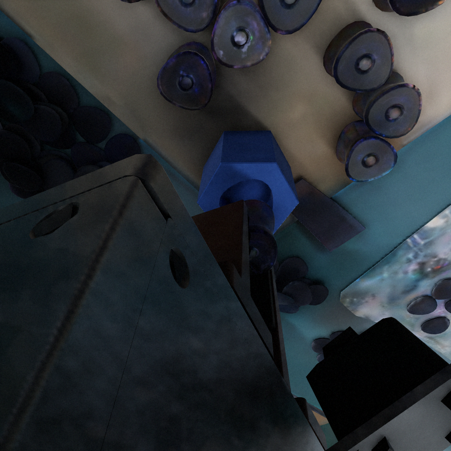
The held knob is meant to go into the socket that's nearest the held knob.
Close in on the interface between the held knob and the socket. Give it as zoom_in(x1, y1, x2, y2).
zoom_in(190, 160, 290, 260)
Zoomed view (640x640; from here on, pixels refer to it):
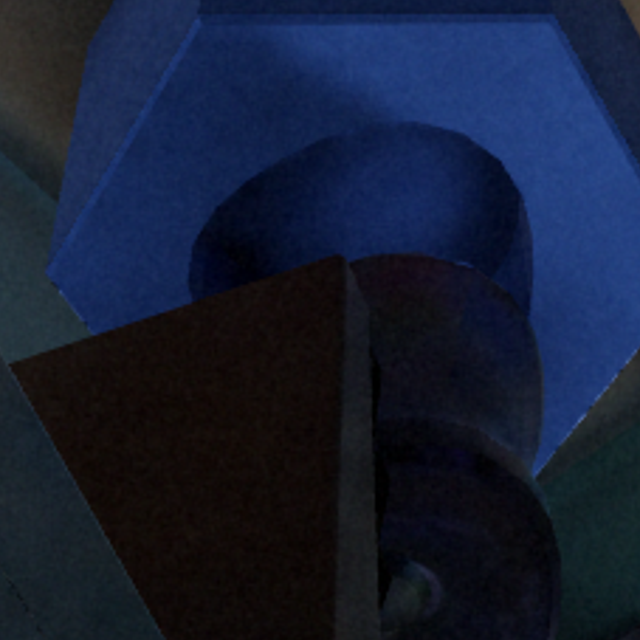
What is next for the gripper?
Move the held knob 2 mm toward the viewer. Then slide it straight in.
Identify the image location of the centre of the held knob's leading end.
[376, 397]
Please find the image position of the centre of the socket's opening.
[370, 277]
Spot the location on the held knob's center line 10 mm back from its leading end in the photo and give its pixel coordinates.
[378, 491]
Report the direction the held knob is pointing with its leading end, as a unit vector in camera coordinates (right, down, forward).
[0.04, -0.60, 0.80]
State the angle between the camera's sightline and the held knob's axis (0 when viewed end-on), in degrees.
36 degrees
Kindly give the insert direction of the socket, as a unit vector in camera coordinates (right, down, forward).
[0.04, -0.60, 0.80]
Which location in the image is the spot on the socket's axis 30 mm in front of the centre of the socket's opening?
[378, 549]
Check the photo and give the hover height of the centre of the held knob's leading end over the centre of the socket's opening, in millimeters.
12 mm
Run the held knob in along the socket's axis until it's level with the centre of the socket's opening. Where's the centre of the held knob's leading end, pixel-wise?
[374, 300]
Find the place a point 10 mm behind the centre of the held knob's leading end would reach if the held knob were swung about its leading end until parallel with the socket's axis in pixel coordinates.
[379, 490]
